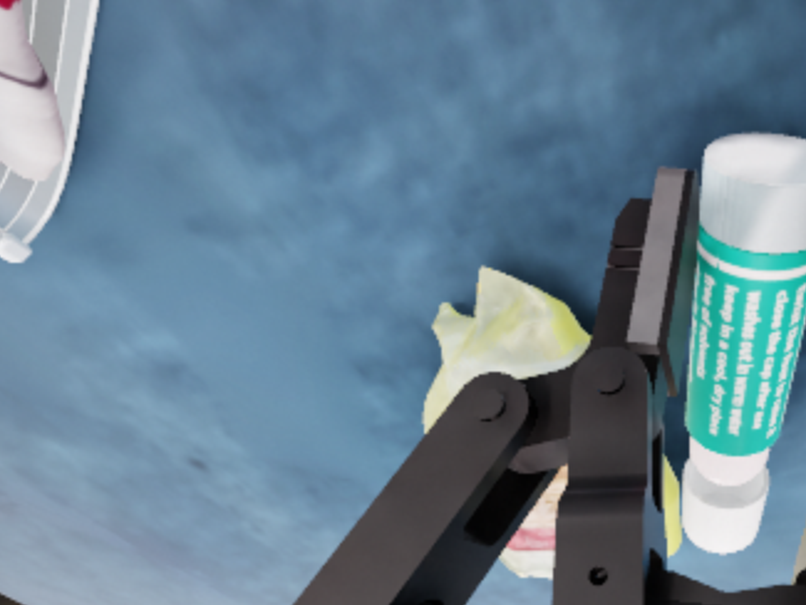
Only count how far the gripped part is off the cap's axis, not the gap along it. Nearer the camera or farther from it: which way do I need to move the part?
Farther from it.
